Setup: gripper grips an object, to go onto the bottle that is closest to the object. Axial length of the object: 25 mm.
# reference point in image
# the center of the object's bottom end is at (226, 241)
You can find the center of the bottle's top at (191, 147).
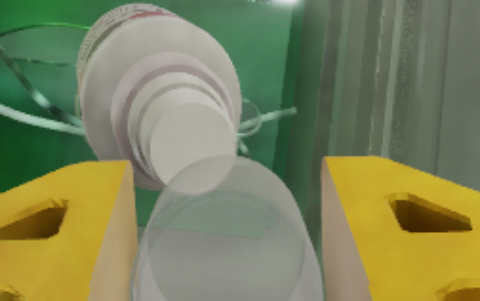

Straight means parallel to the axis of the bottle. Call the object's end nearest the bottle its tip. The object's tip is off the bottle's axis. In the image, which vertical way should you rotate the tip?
Up

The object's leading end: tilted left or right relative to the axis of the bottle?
right

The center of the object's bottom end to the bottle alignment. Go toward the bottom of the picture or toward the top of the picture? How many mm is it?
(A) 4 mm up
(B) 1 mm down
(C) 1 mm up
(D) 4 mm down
A

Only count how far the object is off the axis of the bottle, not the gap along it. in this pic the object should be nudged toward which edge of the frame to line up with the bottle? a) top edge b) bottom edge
a

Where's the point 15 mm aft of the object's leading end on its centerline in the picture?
(226, 270)

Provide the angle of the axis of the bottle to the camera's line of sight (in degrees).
11

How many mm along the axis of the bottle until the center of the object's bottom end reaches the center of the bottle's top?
Can't tell exactly when looking along the axis: about 21 to 37 mm. A side view would help.

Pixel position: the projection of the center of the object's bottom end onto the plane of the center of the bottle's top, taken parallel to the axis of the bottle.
(192, 177)

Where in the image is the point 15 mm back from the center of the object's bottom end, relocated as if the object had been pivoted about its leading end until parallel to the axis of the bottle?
(249, 284)

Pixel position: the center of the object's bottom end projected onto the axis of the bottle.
(225, 202)

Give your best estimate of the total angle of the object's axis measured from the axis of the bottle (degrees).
9
